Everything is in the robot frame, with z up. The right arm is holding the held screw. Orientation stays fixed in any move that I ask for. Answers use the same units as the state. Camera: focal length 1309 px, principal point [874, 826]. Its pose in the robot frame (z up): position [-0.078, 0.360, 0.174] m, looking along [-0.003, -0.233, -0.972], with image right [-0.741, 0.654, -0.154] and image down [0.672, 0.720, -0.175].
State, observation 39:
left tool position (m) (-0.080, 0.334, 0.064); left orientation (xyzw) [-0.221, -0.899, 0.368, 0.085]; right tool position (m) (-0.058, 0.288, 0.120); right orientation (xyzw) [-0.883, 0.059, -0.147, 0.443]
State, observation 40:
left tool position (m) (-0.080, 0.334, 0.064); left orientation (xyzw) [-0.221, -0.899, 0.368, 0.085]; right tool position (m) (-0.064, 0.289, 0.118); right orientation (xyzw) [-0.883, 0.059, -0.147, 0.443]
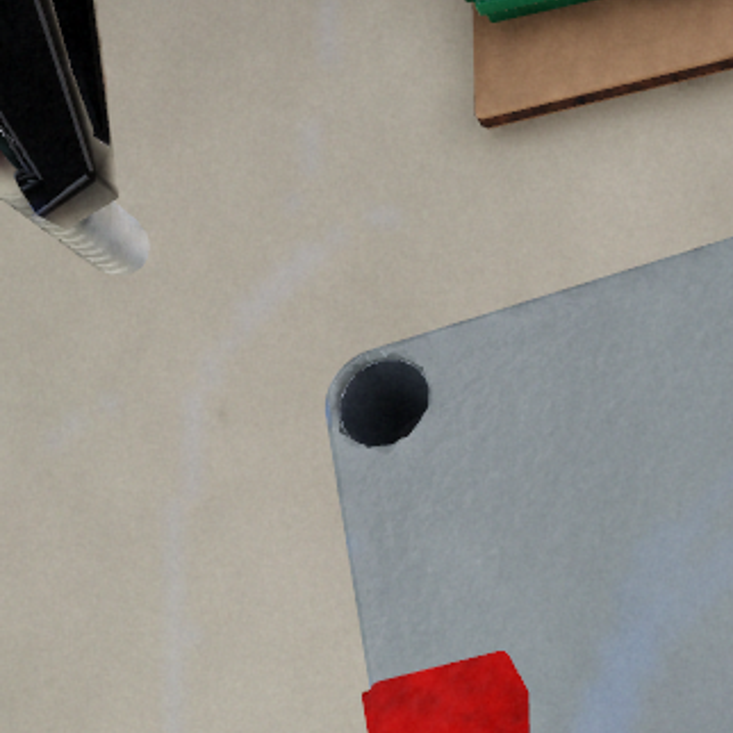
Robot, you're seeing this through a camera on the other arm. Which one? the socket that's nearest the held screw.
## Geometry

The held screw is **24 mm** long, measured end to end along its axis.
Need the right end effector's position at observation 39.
(-0.058, 0.288, 0.120)
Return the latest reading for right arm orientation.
[-0.883, 0.059, -0.147, 0.443]
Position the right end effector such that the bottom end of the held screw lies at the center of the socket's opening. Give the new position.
(-0.069, 0.292, 0.095)
